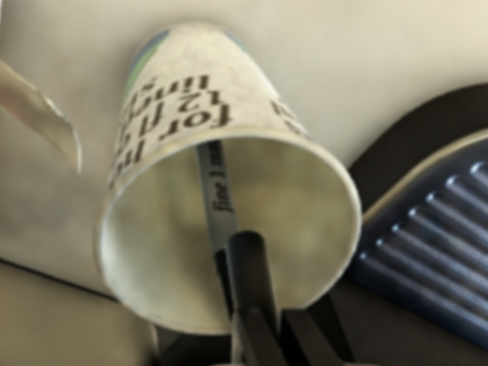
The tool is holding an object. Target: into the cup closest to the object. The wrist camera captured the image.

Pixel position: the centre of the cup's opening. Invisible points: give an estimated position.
(227, 246)

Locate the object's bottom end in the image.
(245, 245)

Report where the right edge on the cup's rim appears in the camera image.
(353, 215)

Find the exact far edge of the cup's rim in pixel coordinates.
(248, 327)

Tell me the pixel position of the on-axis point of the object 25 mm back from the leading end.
(256, 306)

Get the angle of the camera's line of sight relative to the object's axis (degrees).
43°

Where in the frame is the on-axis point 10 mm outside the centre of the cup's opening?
(232, 267)

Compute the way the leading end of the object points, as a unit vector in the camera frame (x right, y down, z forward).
[-0.01, -0.67, 0.74]

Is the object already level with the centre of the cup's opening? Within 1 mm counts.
No

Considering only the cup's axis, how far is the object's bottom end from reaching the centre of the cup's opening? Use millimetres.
14.8 mm

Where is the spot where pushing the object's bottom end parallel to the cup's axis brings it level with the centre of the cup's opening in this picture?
(237, 215)

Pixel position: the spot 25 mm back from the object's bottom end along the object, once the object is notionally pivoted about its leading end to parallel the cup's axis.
(261, 304)

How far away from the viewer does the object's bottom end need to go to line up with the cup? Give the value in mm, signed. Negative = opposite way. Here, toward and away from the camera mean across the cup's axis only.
12.0

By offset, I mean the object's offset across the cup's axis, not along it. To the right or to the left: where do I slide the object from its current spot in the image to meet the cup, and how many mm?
To the left, 5.6 mm

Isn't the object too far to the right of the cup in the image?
Yes
